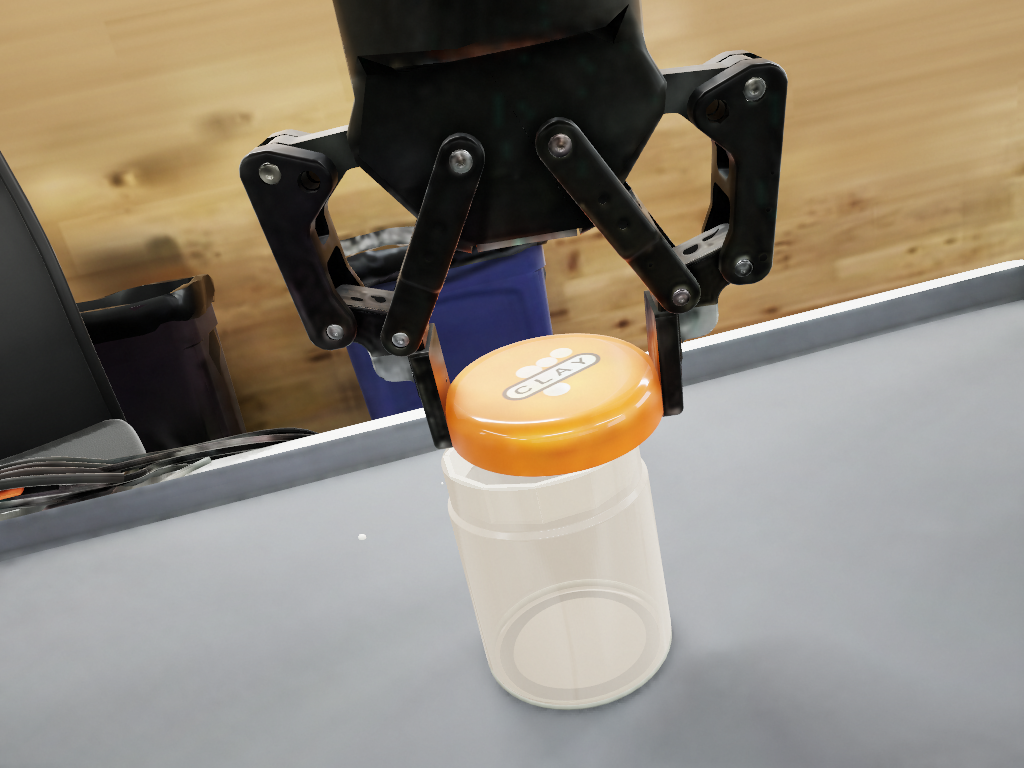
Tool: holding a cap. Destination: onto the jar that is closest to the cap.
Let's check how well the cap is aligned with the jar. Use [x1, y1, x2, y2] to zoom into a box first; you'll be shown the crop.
[390, 280, 770, 660]
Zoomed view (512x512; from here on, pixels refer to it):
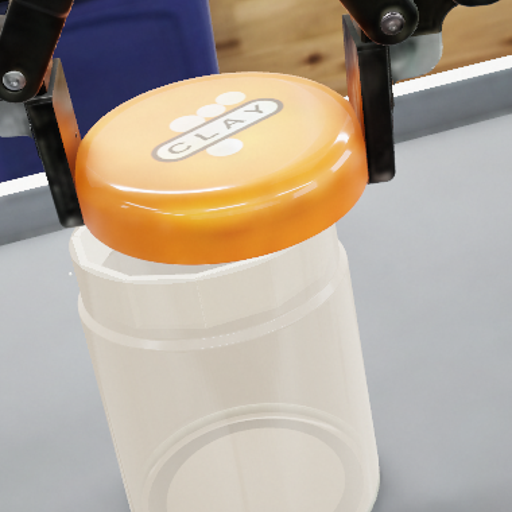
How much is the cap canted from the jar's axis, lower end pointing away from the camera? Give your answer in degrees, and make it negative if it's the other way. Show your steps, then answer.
If it were straight, the cap would be seen about 68° from end-on
It's seen about 60° from end-on
Its upper end leans 68 - 60 = 8° towards the camera, so its lower end points away from the camera
Final answer: +8
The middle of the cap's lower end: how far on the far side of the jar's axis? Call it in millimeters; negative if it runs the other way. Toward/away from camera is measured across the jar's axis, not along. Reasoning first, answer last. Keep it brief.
Lower end at (222, 182), jar at (197, 216)
Gap along the axis ≈ 7.4 mm
Pushed straight on, it lands at (227, 208)
Its miss has a component of 1.6 px away from the camera
Scale that way ≈ 1.61 px/mm
Offset = 1.6 / 1.61 = 1.0 mm
Final answer: +1.0
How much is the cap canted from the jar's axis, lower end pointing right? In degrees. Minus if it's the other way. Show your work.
Lower end at (222, 182)
10 mm back along its center line: (216, 147)
If it were straight, that would be at (215, 145)
The difference has a component of 0.9 px right
At about 4.05 px/mm, that's 0.9 / 4.05 = 0.2 mm
Its upper end leans asin(0.2 / 10) = 1° that way, so its lower end points left
Final answer: -1
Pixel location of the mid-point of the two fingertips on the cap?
(225, 211)
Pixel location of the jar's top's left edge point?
(72, 241)
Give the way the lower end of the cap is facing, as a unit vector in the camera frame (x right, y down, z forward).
[0.17, 0.87, 0.45]
